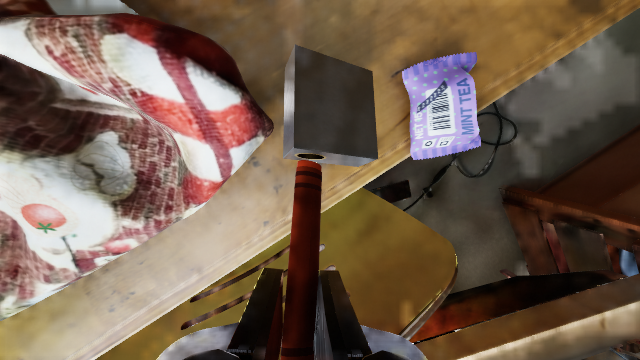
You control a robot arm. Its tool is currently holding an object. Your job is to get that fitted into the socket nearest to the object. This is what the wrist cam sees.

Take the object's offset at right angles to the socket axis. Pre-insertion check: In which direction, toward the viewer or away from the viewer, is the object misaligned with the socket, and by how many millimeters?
Toward the viewer, 3 mm
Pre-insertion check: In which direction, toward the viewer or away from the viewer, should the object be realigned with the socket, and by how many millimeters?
Away from the viewer, 3 mm
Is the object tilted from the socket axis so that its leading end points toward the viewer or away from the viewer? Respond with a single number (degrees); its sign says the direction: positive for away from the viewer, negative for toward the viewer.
+11
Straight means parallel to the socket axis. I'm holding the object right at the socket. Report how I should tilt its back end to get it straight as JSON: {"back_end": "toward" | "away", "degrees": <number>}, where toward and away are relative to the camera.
{"back_end": "away", "degrees": 11}
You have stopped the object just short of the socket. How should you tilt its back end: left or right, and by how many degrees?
Right, 3°
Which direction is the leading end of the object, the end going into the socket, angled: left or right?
right
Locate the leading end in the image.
(309, 163)
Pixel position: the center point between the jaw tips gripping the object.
(299, 299)
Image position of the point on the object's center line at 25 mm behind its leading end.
(306, 220)
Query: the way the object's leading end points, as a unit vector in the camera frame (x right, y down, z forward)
[0.03, -0.92, 0.38]
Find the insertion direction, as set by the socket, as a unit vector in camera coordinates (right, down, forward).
[-0.01, -0.98, 0.19]
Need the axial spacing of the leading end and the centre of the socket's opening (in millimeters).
4
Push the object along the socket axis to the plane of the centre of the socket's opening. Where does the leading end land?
(309, 154)
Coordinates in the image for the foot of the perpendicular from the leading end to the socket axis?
(310, 165)
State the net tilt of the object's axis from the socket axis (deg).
12
